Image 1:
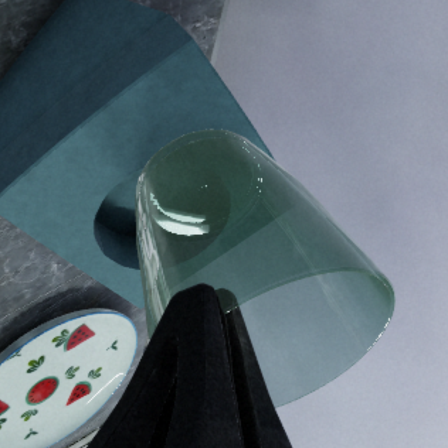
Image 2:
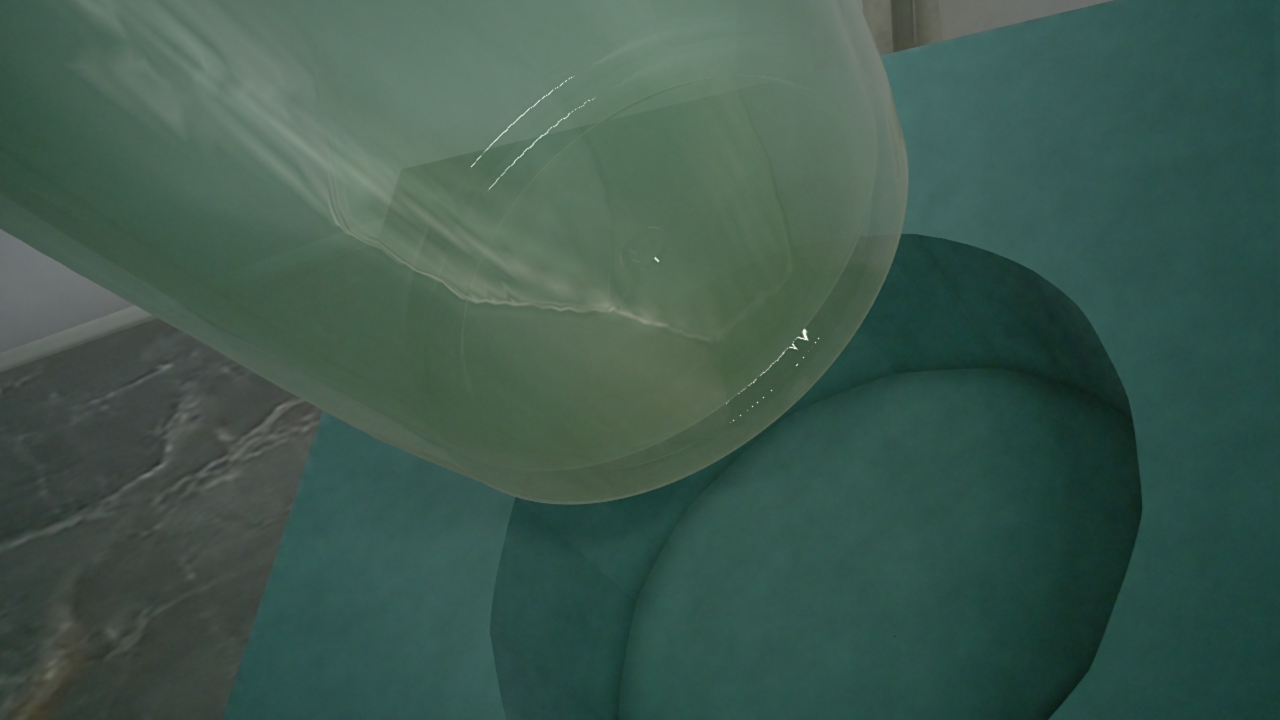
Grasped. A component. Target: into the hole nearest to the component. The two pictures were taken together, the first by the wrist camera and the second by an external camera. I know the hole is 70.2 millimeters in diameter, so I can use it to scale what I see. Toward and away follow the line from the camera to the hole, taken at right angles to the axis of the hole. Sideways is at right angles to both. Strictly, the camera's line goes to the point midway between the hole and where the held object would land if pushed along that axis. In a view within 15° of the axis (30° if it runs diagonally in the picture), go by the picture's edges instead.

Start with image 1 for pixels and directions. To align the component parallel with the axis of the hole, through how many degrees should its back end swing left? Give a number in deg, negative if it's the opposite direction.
-1.0

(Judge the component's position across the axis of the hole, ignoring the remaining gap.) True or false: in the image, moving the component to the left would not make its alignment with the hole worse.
True

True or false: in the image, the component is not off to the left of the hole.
True

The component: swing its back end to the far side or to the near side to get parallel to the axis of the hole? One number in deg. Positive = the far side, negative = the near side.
+0.6

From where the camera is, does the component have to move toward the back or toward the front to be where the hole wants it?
back
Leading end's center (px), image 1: (200, 185)
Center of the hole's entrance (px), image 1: (164, 220)
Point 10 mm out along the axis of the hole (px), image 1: (169, 234)
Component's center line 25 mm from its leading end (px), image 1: (218, 221)
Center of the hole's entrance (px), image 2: (787, 521)
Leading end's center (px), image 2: (655, 262)
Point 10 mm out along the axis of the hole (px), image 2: (742, 472)
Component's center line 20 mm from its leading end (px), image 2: (554, 150)
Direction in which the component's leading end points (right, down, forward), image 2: [0.51, 0.52, 0.69]
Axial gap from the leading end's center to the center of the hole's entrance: 11 mm
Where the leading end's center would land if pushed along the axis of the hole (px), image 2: (702, 317)
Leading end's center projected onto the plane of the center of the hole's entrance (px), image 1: (193, 171)

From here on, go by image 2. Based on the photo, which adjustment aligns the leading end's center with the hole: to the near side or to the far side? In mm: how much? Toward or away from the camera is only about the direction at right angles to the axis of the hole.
30 mm to the near side

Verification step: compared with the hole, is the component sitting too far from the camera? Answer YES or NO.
YES
